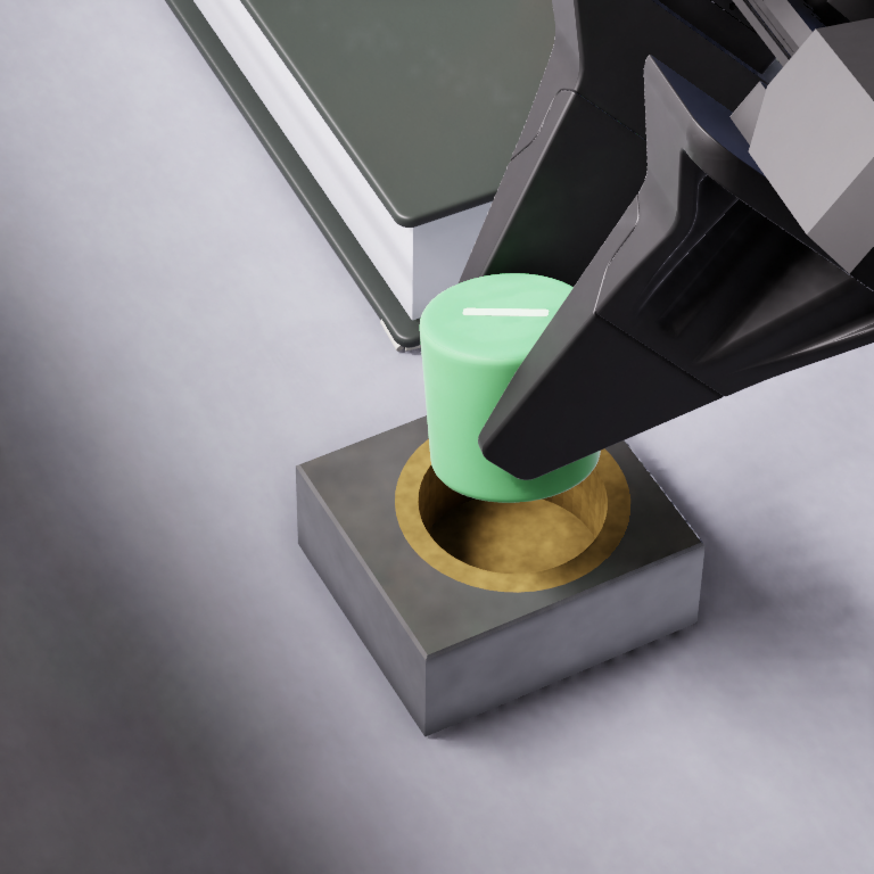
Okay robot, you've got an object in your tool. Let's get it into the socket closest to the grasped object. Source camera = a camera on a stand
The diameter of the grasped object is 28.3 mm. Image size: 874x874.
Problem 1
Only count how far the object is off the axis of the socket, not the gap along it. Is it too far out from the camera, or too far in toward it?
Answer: Too far in toward the camera, 7 mm.
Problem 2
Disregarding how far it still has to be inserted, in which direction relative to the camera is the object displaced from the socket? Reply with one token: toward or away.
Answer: toward
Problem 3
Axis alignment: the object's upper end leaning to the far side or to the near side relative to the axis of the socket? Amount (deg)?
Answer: far side, 16°
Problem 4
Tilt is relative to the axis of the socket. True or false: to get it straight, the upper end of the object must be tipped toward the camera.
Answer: True
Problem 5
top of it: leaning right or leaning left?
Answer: left
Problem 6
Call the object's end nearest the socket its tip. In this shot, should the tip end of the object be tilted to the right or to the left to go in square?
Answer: It should be tilted to the left.
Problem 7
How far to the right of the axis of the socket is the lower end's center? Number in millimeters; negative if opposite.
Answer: 0
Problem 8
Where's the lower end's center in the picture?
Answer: (515, 459)
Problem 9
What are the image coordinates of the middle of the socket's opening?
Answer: (512, 500)
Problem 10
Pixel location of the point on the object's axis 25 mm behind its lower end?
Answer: (507, 330)
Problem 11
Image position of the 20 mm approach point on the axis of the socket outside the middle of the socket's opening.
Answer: (515, 423)
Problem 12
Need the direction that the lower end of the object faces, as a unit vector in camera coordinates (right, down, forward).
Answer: [0.07, 0.84, 0.53]
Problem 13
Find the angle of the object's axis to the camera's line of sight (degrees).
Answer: 57°
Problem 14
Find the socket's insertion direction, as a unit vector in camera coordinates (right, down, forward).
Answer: [-0.01, 0.67, 0.74]
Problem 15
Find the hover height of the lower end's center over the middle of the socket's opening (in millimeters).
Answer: 19 mm
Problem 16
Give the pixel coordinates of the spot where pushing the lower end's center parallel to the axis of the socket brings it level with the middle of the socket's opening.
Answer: (512, 532)
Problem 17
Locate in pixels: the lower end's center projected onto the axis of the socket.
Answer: (515, 427)
